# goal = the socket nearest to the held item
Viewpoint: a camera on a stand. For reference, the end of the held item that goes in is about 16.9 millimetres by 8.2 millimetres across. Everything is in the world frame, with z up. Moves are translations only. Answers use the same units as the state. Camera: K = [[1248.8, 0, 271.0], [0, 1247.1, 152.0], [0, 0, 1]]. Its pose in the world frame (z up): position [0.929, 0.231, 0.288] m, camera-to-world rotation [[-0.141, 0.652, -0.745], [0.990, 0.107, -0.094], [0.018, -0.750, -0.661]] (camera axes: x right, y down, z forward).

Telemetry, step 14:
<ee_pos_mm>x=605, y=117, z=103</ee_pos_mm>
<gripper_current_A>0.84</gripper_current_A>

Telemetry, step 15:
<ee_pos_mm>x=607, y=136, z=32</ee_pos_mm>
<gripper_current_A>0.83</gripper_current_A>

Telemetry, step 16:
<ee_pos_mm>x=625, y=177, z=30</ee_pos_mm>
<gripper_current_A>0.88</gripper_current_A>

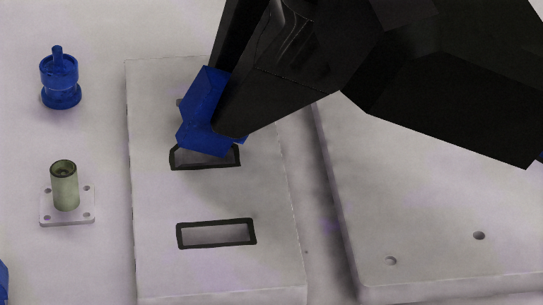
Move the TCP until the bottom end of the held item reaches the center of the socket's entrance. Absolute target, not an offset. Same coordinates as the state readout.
x=625, y=179, z=26
